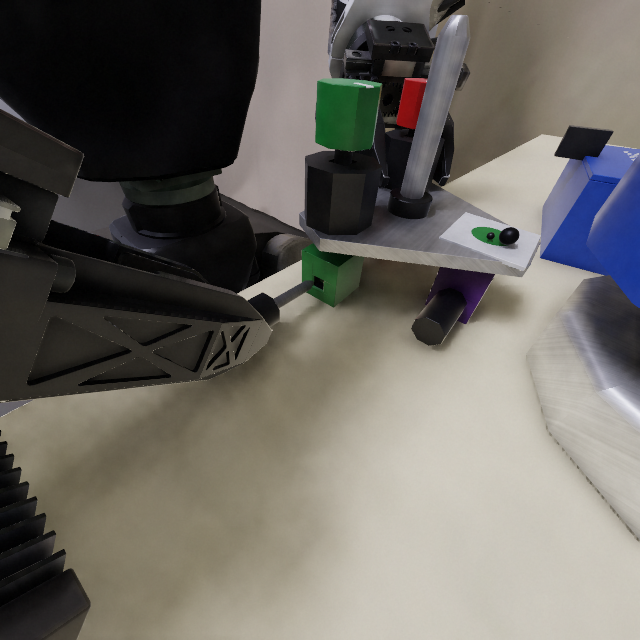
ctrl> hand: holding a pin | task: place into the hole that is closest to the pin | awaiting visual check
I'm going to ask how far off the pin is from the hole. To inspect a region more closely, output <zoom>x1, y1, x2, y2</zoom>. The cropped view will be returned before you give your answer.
<zoom>260, 250, 360, 350</zoom>
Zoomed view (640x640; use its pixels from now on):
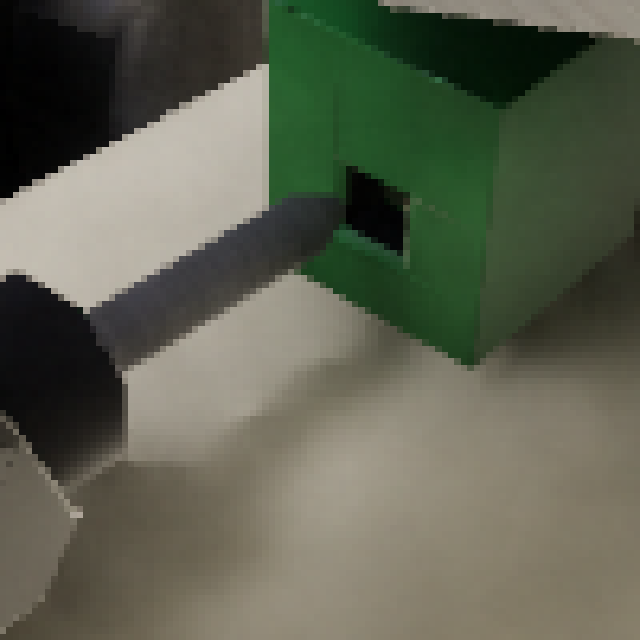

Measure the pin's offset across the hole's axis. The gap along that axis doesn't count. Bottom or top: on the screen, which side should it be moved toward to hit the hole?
bottom

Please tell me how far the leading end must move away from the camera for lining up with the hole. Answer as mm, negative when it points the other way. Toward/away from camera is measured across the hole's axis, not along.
1.5

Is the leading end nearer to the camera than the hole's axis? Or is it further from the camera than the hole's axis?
Nearer

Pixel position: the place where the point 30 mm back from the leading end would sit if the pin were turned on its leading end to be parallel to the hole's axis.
(51, 402)

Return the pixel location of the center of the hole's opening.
(372, 214)

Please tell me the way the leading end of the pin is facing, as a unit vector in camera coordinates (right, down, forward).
[0.63, -0.46, 0.62]

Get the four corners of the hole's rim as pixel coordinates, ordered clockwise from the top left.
(342, 166), (404, 197), (401, 262), (341, 231)

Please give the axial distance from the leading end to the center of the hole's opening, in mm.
3.4 mm

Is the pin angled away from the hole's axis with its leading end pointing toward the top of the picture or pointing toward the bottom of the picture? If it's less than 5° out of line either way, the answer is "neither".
neither

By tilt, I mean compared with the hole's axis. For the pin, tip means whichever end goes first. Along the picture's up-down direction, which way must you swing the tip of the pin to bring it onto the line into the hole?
Upward

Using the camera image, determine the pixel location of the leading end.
(338, 205)

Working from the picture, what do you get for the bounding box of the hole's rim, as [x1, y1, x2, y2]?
[341, 166, 404, 262]

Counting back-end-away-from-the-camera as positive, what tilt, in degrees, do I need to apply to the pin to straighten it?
3 degrees

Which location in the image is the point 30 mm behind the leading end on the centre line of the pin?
(47, 376)

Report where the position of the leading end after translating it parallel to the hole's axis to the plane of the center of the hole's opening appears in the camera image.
(367, 185)

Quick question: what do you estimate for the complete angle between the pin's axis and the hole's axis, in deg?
4°

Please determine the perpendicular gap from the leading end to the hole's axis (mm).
2.5 mm
